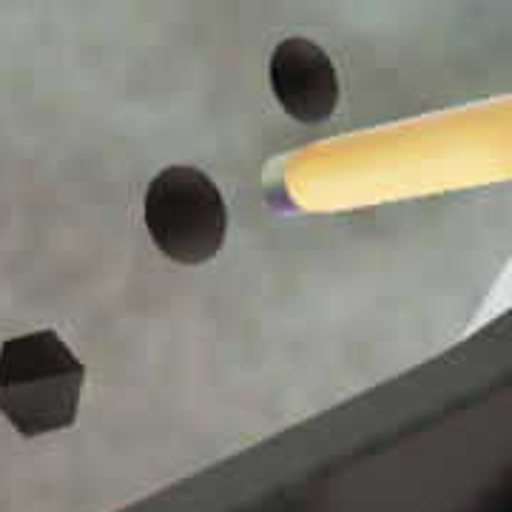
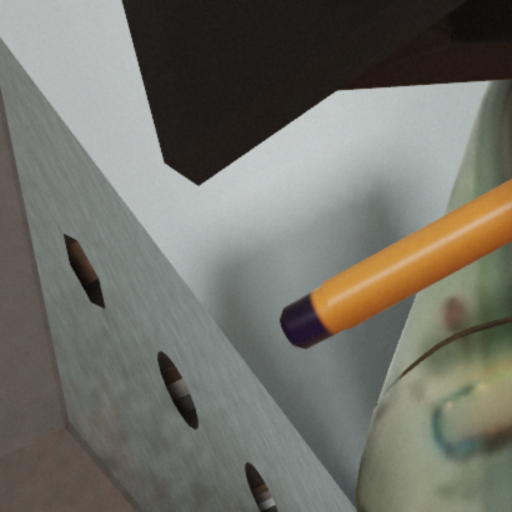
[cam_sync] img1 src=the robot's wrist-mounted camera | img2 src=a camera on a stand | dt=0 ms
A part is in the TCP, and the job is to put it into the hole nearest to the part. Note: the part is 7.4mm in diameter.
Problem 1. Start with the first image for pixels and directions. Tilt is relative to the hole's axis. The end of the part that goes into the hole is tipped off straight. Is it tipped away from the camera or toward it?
away
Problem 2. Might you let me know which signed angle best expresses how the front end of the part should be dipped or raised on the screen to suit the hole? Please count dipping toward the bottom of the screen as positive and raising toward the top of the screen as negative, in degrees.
+3.6°
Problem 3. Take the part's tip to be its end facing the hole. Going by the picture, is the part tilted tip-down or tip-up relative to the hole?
tip-up
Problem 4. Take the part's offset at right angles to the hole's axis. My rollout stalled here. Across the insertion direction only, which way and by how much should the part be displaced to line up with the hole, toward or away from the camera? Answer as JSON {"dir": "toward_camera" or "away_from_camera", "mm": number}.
{"dir": "away_from_camera", "mm": 1}
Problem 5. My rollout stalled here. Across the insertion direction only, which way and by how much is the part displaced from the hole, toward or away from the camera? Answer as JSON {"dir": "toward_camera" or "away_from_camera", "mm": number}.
{"dir": "toward_camera", "mm": 1}
